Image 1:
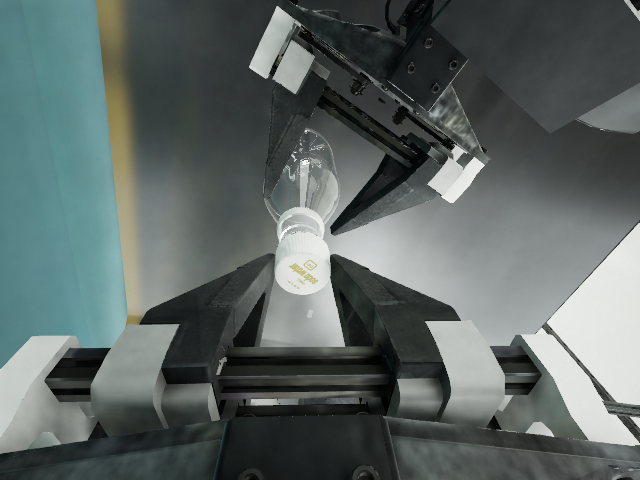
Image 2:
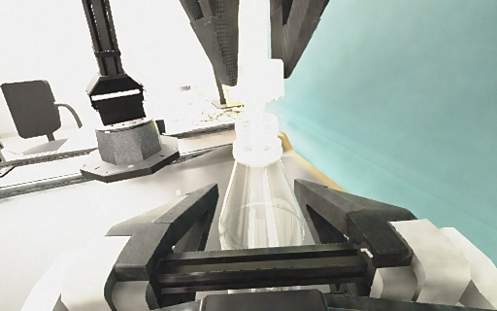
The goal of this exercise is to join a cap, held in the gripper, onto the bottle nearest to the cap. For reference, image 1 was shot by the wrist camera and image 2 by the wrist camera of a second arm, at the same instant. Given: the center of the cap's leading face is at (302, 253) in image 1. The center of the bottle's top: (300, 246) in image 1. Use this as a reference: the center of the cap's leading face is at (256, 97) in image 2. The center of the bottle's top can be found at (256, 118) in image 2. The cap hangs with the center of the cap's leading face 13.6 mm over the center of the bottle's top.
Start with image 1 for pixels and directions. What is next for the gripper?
Move the cap 1.7 mm to the left and 4.3 mm further from the camera. Then push it straight on.
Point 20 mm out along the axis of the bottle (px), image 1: (299, 266)
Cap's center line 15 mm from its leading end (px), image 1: (302, 270)
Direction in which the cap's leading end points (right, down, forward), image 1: [-0.05, -0.55, 0.83]
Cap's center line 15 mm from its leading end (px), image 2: (254, 68)
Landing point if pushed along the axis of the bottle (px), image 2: (257, 120)
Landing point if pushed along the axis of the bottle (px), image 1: (302, 241)
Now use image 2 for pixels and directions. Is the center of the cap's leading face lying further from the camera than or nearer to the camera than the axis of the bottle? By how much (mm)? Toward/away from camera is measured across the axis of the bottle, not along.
Nearer, 4.5 mm
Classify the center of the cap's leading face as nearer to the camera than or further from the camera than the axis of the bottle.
Nearer
